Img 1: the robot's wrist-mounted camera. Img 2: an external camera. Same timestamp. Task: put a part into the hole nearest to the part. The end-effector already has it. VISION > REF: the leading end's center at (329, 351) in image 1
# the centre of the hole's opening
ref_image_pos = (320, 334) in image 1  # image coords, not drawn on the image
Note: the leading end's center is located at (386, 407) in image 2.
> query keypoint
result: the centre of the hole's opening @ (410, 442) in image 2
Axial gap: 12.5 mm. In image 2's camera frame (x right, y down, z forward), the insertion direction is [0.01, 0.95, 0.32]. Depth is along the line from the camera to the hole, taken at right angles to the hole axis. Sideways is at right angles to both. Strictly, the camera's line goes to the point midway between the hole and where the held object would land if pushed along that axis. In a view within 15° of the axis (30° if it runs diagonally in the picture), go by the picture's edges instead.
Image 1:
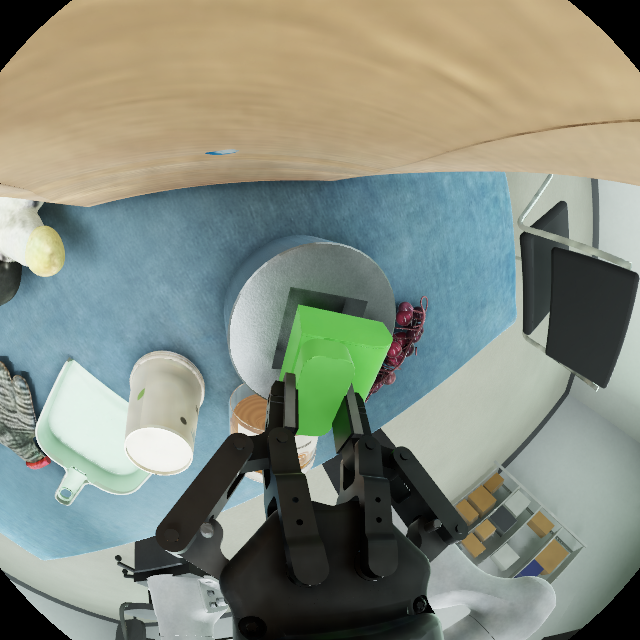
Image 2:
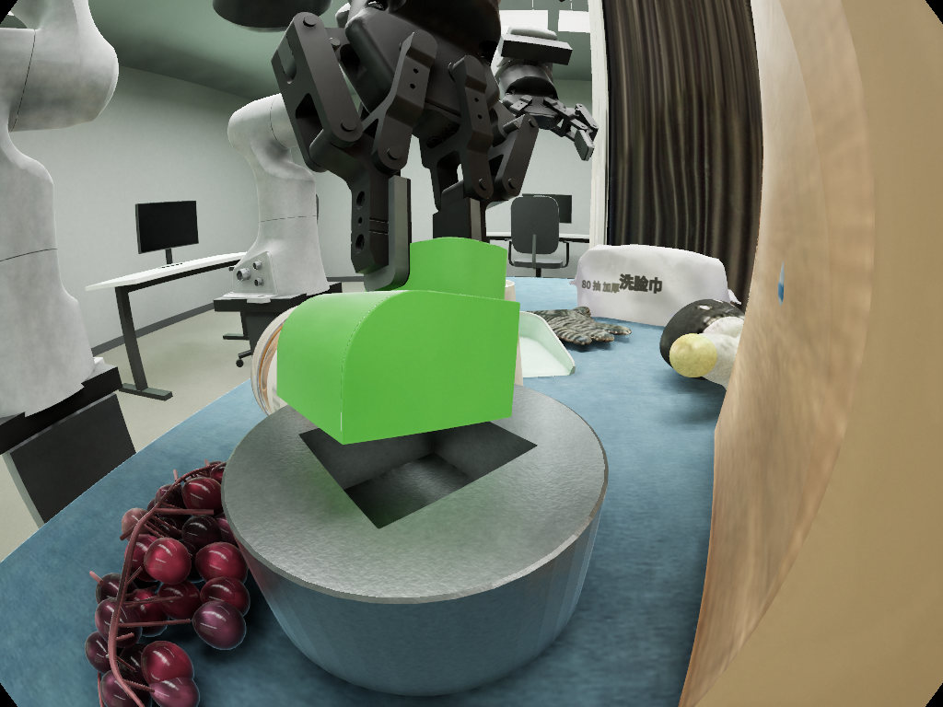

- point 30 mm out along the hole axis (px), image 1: (337, 353)
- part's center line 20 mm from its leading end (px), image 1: (334, 367)
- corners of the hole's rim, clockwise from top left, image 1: (290, 286), (367, 301), (344, 372), (271, 368)
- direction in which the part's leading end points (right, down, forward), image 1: [-0.12, -0.44, 0.89]
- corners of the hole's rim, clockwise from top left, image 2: (298, 434), (430, 390), (538, 445), (378, 529)
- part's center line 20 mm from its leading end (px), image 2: (388, 349)
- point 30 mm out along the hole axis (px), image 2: (404, 361)
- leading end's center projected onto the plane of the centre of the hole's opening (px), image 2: (389, 438)
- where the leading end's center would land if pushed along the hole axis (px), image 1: (323, 343)

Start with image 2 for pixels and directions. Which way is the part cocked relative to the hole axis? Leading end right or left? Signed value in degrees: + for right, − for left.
-7

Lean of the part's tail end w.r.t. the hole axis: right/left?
right

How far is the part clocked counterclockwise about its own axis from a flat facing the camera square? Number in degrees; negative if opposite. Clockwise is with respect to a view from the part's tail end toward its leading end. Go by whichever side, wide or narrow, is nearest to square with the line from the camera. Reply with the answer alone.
31

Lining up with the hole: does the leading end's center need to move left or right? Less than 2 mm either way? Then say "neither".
right

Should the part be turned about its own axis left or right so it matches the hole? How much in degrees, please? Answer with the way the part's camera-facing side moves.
1° left

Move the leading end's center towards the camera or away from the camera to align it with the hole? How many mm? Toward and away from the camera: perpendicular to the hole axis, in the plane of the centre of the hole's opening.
4 mm towards

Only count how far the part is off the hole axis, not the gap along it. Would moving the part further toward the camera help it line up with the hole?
Yes

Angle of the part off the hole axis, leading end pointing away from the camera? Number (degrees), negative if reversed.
-13
